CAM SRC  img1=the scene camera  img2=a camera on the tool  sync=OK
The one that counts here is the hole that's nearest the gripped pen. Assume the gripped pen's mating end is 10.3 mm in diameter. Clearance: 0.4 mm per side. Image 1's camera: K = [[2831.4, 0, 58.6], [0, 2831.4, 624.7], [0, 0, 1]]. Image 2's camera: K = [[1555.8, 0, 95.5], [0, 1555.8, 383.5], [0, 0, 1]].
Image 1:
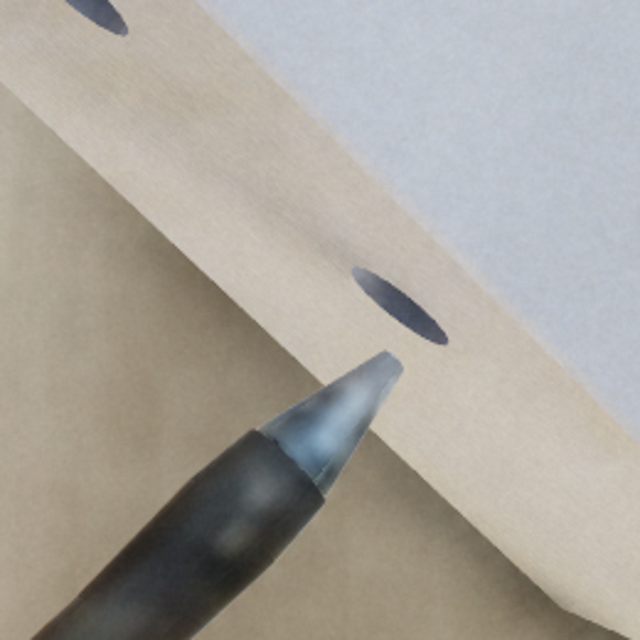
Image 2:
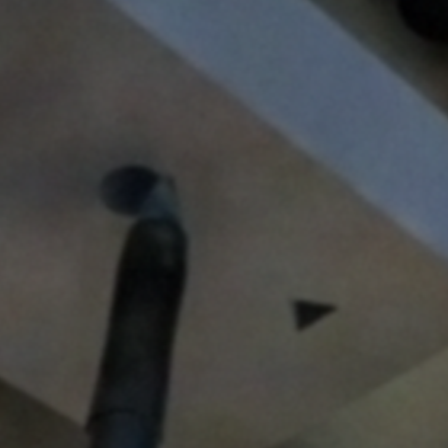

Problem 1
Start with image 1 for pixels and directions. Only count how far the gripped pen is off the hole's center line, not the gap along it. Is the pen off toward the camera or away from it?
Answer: toward

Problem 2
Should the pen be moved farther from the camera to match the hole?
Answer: Yes

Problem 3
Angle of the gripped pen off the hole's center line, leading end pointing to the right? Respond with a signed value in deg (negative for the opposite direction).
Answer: 6
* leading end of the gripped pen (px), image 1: [395, 358]
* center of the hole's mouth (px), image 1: [399, 306]
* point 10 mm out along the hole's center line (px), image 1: [330, 392]
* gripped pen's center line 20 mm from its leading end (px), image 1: [232, 522]
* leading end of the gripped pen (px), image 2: [167, 178]
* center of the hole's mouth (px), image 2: [132, 191]
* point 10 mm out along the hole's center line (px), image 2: [132, 237]
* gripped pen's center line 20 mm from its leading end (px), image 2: [152, 273]
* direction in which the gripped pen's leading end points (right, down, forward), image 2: [0.13, -0.77, 0.63]
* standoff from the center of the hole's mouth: 6 mm
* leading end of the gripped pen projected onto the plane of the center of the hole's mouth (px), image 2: [166, 152]
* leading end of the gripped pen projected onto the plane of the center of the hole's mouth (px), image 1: [437, 306]

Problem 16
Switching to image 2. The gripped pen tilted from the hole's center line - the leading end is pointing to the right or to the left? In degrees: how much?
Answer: 6° right

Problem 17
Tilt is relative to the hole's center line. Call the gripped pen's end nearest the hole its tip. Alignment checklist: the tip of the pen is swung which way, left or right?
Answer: right
